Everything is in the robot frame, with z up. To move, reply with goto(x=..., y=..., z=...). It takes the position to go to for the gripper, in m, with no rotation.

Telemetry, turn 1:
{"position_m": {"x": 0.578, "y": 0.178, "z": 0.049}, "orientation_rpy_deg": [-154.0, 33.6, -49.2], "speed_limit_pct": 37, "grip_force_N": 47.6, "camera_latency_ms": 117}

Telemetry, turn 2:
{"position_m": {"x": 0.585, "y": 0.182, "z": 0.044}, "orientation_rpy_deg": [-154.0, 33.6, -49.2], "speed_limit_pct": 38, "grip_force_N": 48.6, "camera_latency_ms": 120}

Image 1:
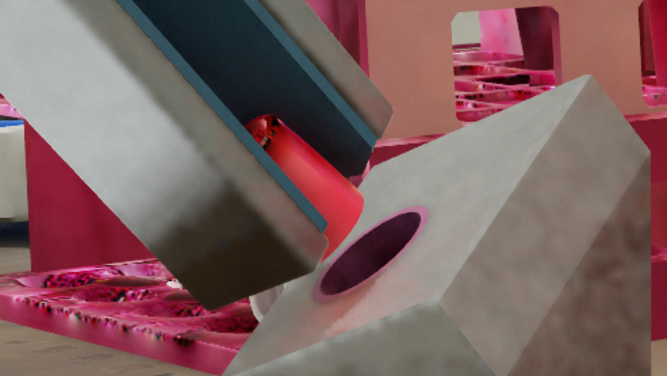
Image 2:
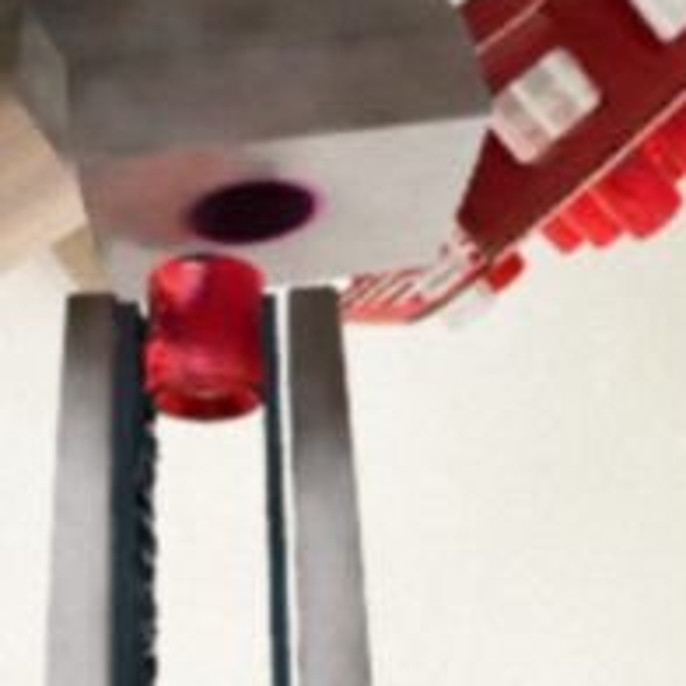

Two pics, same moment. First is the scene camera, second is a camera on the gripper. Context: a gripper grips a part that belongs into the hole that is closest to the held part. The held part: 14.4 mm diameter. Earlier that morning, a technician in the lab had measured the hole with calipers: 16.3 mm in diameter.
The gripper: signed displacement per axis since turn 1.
{"x": 0.007, "y": 0.004, "z": -0.005}
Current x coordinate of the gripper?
0.585 m
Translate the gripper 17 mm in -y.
goto(x=0.585, y=0.165, z=0.044)
